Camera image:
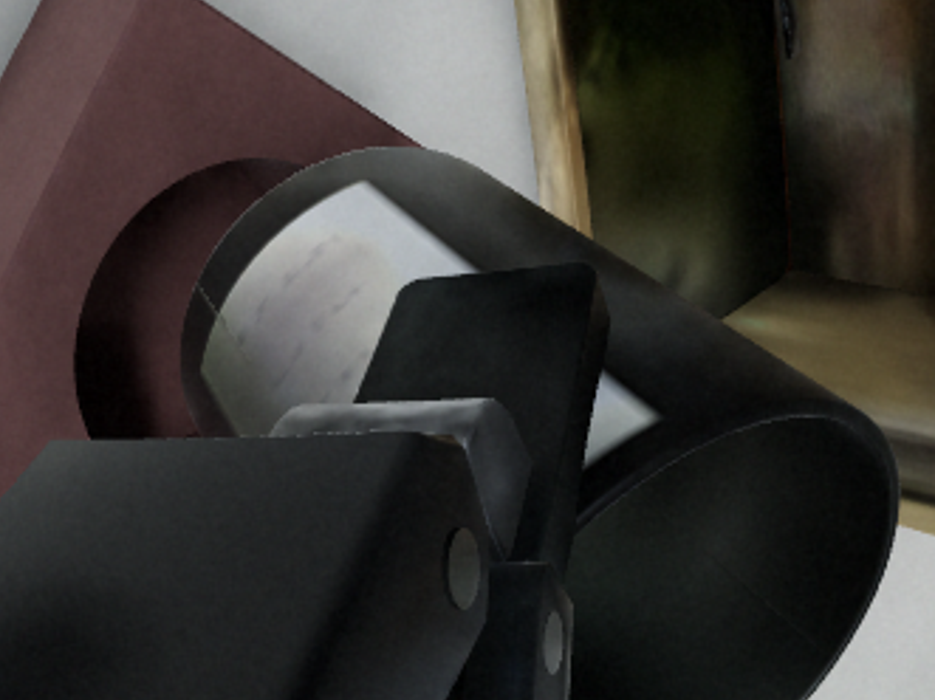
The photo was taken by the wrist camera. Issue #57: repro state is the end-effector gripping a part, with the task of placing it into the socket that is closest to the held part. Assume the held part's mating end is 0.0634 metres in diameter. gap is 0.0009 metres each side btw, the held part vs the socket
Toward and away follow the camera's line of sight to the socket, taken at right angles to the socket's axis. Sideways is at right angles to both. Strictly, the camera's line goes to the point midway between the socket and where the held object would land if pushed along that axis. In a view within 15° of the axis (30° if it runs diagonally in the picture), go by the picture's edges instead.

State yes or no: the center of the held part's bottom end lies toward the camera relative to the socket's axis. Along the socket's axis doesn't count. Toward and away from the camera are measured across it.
no
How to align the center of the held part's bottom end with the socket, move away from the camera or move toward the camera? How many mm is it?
toward, 5 mm
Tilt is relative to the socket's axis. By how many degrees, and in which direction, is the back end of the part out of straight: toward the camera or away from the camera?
6°, toward the camera
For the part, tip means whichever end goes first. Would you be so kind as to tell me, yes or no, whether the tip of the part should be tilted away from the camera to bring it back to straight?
No
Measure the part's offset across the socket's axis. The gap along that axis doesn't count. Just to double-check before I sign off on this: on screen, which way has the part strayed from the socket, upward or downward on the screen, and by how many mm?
Upward, 10 mm
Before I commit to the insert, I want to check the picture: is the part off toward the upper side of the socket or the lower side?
It's off toward the upper side in the picture.
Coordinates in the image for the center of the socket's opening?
[248, 344]
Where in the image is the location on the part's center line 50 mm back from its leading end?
[524, 499]
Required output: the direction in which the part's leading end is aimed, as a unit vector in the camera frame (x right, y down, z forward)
[-0.40, -0.27, 0.88]
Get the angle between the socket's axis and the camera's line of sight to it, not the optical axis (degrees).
35 degrees
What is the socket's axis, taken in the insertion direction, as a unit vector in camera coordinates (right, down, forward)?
[-0.60, -0.05, 0.80]
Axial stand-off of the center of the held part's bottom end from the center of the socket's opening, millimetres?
21 mm
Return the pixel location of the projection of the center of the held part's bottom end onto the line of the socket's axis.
[319, 377]
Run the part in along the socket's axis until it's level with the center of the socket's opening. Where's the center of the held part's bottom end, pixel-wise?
[291, 299]
